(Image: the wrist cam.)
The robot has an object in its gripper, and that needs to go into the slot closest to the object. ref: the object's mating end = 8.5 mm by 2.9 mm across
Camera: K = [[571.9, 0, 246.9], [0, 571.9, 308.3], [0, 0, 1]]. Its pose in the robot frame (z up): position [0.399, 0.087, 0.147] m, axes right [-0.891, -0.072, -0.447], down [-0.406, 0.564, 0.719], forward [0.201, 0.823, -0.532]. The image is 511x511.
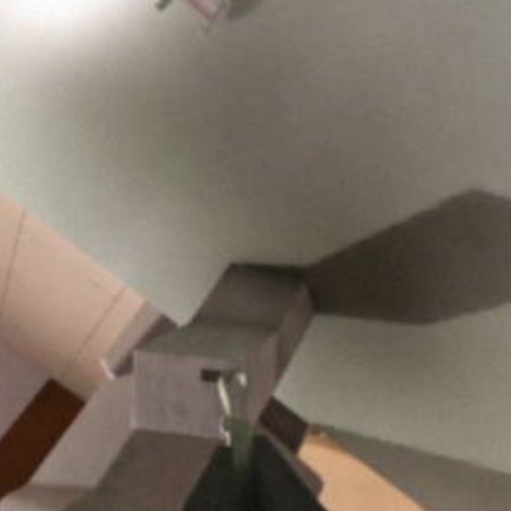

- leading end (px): (234, 371)
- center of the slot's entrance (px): (215, 376)
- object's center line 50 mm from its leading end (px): (237, 438)
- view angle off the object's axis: 16 degrees
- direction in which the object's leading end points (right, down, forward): [-0.04, -0.18, 0.98]
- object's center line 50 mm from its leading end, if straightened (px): (178, 427)
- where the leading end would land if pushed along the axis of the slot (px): (235, 370)
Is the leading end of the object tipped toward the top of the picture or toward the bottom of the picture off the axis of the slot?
up
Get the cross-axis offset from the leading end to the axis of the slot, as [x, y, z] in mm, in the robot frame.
[5.0, 2.9, 3.3]
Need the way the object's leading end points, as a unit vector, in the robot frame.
[0.30, 0.71, -0.63]
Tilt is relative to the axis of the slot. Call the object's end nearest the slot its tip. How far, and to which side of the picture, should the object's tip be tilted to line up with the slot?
15° to the right
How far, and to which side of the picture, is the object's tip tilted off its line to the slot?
15° to the left
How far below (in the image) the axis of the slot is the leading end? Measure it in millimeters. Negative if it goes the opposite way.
-2.2
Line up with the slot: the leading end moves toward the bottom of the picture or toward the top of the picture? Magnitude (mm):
down, 2.2 mm
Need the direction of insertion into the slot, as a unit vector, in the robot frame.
[0.05, 0.70, -0.71]
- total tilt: 15 degrees
